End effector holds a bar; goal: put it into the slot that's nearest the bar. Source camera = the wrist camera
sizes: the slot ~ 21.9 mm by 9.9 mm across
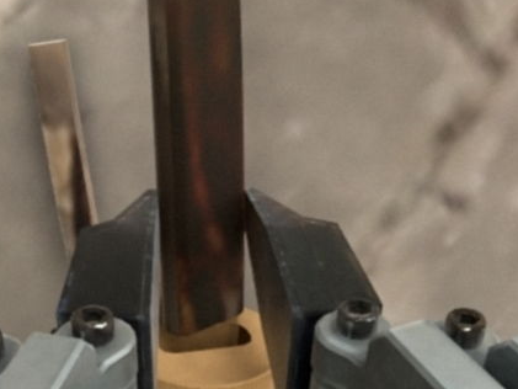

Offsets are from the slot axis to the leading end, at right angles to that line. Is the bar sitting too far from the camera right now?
Yes
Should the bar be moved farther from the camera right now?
No
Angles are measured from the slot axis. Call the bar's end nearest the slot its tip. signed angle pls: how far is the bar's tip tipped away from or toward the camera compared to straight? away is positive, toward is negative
+2°
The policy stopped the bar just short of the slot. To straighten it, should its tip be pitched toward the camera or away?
Its tip should be pitched toward the camera.
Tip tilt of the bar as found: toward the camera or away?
As found, the tip is tilted 2° away from the camera.
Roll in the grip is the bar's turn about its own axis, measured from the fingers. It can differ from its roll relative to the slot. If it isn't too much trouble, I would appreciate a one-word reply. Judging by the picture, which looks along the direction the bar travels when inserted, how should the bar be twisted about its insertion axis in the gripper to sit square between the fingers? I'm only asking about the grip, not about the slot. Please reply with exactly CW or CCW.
CW
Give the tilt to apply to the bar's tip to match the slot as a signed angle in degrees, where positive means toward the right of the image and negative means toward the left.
-5°
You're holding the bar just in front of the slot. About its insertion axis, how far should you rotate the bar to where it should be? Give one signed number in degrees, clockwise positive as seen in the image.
+19°
